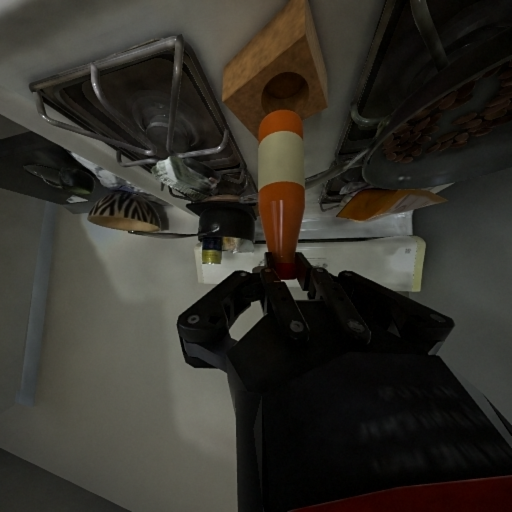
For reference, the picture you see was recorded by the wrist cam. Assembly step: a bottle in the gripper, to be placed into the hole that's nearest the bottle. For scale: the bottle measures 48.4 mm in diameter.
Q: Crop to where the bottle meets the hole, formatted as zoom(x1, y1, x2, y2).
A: zoom(130, 10, 400, 280)
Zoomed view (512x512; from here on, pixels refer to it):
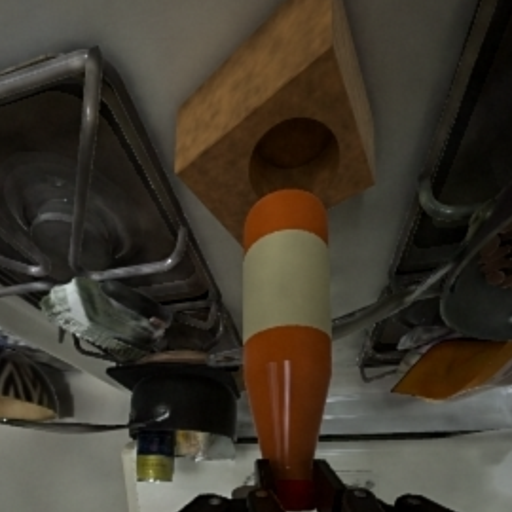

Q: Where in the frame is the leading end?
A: (285, 224)

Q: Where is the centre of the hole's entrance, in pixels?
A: (293, 170)

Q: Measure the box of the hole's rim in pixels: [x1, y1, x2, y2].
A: [248, 117, 339, 209]

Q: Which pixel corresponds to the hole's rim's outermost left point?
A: (248, 176)

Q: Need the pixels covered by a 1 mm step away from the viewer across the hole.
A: 1.8

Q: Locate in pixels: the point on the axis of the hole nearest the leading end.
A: (293, 209)

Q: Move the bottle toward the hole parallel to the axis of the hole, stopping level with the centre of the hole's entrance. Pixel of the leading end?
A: (285, 187)

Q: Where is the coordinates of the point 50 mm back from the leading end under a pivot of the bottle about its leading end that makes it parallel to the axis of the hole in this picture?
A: (284, 306)

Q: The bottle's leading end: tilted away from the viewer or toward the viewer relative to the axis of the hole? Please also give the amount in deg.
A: away, 1°

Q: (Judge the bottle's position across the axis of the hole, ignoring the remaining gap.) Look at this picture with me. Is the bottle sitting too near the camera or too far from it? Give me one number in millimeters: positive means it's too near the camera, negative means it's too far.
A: -9.3 mm

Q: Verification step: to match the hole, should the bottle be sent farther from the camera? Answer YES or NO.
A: NO

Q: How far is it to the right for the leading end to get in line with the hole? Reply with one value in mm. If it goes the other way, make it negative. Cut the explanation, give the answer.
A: +4.6

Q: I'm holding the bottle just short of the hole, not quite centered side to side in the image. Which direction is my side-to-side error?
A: Leftward.
